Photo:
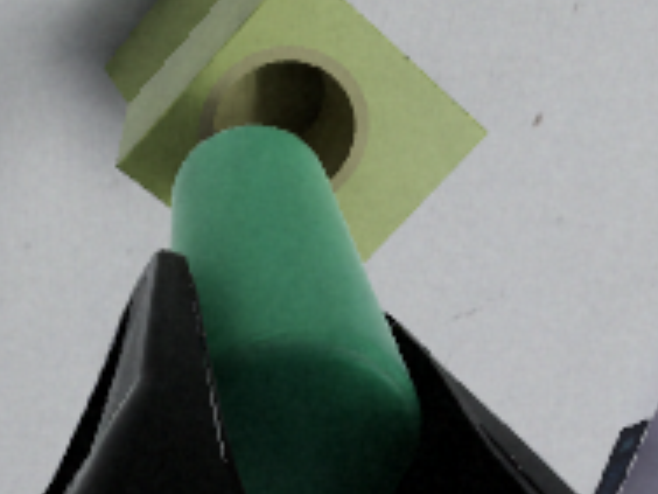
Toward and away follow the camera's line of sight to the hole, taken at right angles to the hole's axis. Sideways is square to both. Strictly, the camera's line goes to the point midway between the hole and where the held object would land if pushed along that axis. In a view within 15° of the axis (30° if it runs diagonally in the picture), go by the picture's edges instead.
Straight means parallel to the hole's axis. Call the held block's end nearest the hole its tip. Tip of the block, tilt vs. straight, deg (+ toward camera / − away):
3.9°

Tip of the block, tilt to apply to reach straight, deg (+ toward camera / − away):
-3.9°

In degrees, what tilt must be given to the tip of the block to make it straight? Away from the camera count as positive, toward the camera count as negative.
+3.9°

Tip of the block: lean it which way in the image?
Left

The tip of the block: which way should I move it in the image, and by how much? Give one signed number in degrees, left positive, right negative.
3.2°

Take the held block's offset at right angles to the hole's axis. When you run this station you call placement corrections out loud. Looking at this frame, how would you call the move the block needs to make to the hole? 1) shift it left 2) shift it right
2
